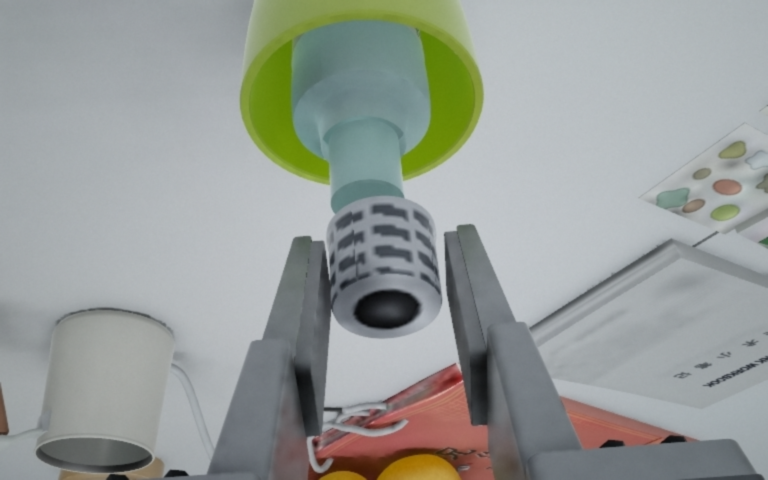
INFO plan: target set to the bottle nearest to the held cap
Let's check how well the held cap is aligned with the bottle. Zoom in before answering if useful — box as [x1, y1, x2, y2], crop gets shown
[270, 140, 510, 380]
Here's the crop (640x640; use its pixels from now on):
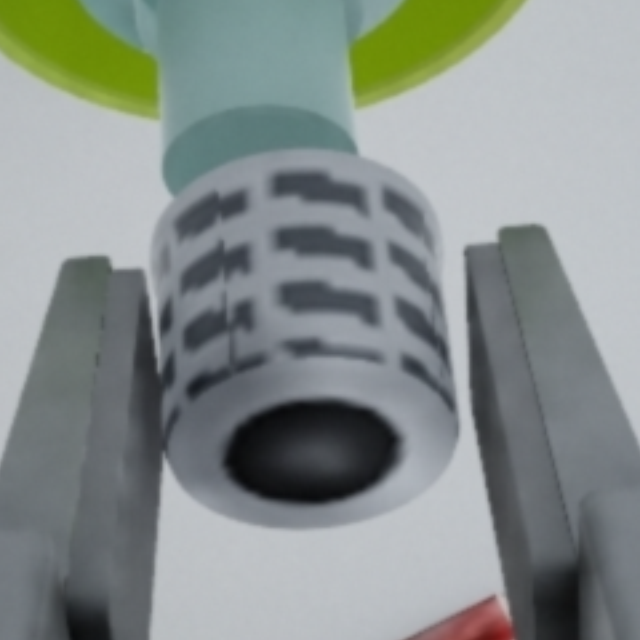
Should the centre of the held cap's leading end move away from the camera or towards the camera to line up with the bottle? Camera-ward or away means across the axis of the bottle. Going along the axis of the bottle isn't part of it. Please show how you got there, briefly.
Leading end at (296, 252), bottle at (260, 168)
Gap along the axis ≈ 15.0 mm
Pushed straight on, it lands at (287, 127)
Its miss has a component of 39.3 px towards the camera
Scale that way ≈ 6.22 px/mm
Offset = 39.3 / 6.22 = 6.3 mm
=> Away
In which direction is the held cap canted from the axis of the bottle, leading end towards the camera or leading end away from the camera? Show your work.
If it were straight, the held cap would be seen about 55° from end-on
It's seen about 48° from end-on
Its rear end leans 55 - 48 = 7° towards the camera, so its leading end points away from the camera
=> Away
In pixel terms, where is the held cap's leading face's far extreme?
(301, 344)
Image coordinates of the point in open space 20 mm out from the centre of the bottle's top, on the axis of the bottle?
(271, 335)
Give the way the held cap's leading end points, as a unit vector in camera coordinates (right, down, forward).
[-0.06, -0.75, 0.66]
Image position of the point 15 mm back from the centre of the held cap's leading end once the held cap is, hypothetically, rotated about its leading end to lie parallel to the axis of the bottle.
(306, 390)
